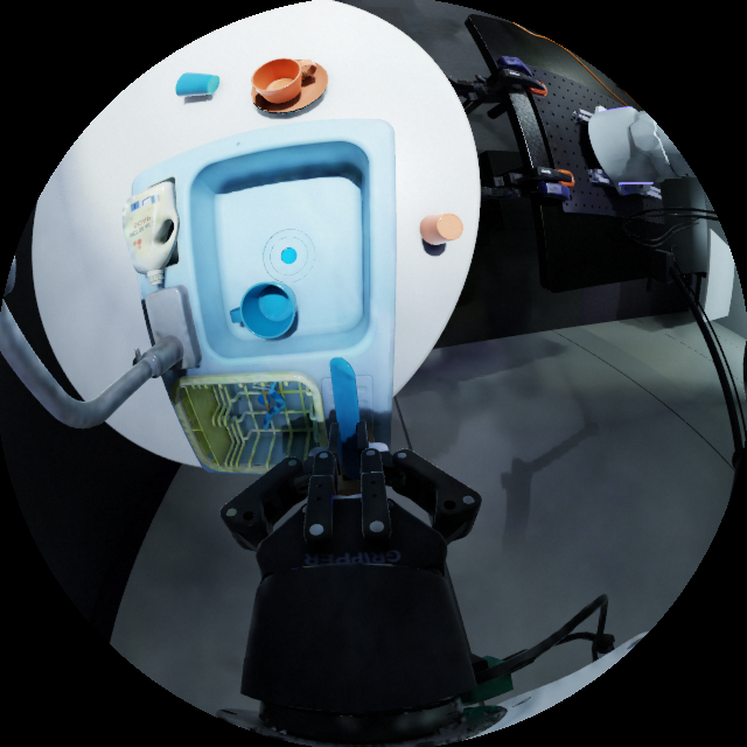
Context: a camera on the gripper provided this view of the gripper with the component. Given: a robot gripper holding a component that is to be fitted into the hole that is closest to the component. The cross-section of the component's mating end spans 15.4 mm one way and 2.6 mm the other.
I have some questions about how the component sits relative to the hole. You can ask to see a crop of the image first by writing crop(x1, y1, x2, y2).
crop(280, 420, 400, 540)
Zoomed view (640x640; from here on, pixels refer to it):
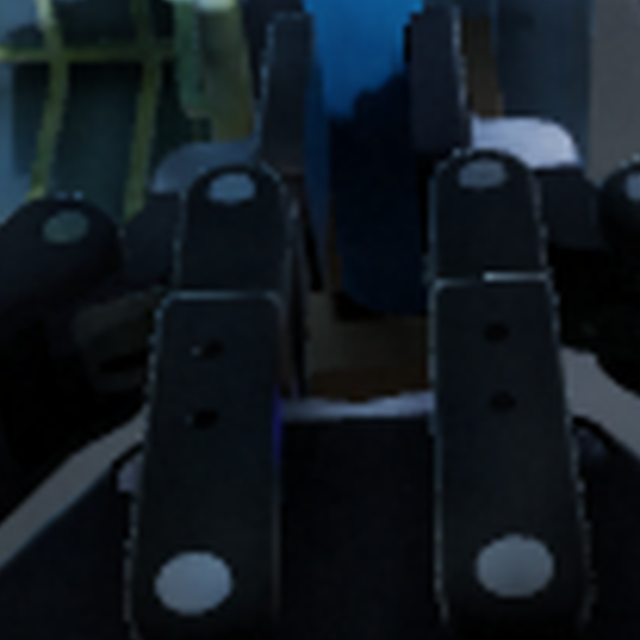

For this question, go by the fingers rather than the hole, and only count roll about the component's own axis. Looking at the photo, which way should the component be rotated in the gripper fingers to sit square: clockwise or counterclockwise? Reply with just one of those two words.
counterclockwise

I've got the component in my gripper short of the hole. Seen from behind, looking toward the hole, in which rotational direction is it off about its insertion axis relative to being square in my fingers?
Clockwise

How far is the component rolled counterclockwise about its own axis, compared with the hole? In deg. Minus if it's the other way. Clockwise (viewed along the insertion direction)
-16.9

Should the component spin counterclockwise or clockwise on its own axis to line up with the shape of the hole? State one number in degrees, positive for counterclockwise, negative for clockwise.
+16.9

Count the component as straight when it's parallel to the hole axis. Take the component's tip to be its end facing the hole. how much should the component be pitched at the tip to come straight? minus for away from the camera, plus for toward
-9.4°

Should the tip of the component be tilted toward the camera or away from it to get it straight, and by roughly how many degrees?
Away from the camera, 9.4°

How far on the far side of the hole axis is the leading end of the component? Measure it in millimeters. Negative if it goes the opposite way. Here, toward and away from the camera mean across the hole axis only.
-4.0

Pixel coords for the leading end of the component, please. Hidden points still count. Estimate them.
(392, 309)

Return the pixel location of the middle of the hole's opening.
(391, 302)

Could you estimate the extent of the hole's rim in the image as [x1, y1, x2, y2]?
[331, 282, 452, 322]

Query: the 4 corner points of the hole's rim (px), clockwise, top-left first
(331, 291), (450, 282), (452, 313), (331, 322)

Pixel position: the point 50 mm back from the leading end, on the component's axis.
(358, 40)

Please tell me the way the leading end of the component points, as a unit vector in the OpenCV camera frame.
[0.06, 0.95, 0.30]

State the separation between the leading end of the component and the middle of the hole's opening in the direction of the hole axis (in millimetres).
2.8 mm

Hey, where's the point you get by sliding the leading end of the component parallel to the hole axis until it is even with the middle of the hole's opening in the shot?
(394, 320)
